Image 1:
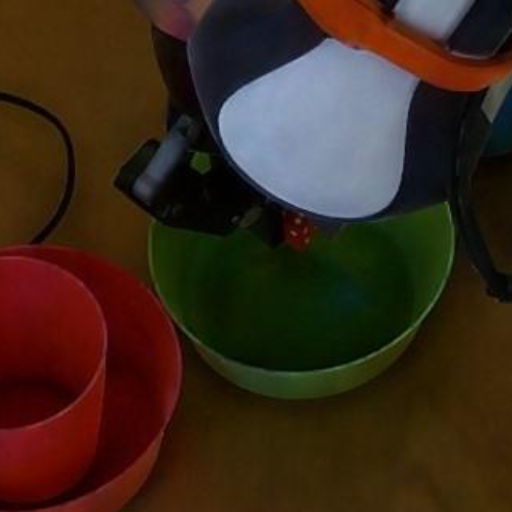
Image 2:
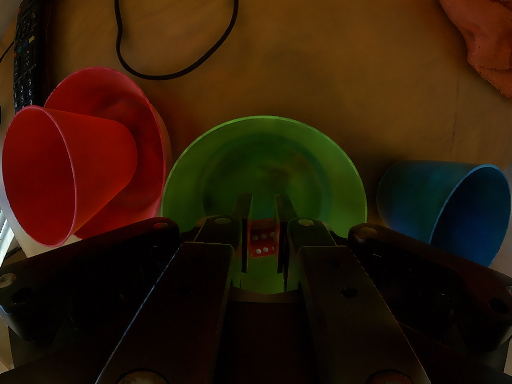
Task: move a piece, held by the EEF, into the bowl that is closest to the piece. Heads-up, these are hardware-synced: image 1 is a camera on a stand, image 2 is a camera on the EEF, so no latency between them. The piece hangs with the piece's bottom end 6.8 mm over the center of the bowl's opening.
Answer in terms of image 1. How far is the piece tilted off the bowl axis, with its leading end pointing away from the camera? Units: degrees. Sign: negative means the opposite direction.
0

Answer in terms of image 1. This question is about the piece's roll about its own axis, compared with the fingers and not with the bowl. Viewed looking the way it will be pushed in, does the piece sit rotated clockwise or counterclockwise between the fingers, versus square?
counterclockwise

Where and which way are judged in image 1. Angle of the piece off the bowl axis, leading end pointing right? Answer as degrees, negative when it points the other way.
0
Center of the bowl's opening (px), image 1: [300, 241]
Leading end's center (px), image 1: [297, 229]
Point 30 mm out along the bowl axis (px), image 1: [295, 201]
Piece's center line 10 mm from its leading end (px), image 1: [295, 216]
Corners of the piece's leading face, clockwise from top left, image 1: [291, 207], [323, 222], [303, 252], [271, 236]
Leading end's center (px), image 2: [264, 231]
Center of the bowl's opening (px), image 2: [263, 228]
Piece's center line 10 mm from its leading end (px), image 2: [264, 239]
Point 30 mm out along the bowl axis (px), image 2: [263, 256]
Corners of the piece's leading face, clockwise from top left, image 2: [247, 221], [276, 216], [280, 240], [253, 245]
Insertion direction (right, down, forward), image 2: [0.03, -0.25, 0.97]
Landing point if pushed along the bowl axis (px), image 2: [264, 226]
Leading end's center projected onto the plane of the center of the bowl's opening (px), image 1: [298, 238]
